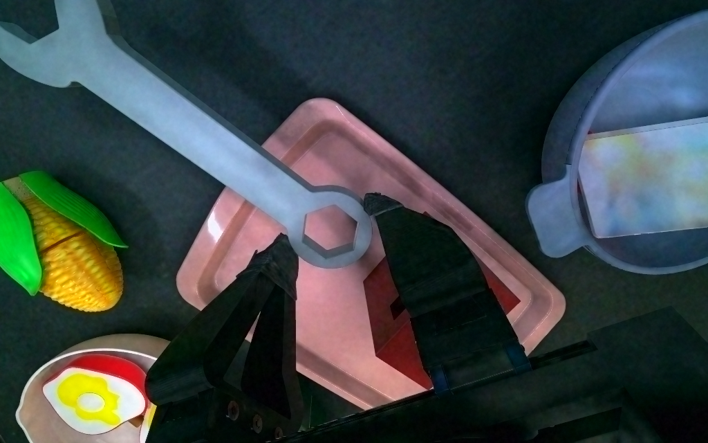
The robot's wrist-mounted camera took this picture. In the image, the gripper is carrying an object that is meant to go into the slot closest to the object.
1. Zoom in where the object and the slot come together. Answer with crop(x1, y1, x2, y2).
crop(50, 0, 470, 420)
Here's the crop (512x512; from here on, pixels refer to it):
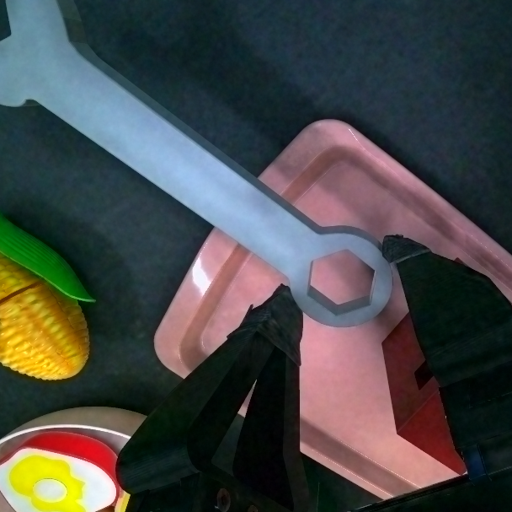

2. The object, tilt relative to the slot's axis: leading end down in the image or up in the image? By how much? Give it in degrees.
0°

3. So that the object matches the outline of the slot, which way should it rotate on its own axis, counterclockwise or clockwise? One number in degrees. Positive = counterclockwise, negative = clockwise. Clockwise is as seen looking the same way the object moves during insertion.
+6

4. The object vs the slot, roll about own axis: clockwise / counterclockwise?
clockwise

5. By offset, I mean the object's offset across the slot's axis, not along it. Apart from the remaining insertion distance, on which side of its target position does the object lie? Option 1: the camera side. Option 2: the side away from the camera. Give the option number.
2

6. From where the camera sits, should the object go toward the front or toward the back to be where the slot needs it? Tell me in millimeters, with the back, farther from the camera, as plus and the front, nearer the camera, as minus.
-4.3 mm
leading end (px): (380, 306)
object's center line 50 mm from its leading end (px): (271, 226)
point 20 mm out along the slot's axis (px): (408, 319)
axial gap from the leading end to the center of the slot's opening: 30.7 mm
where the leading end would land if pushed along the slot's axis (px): (440, 349)
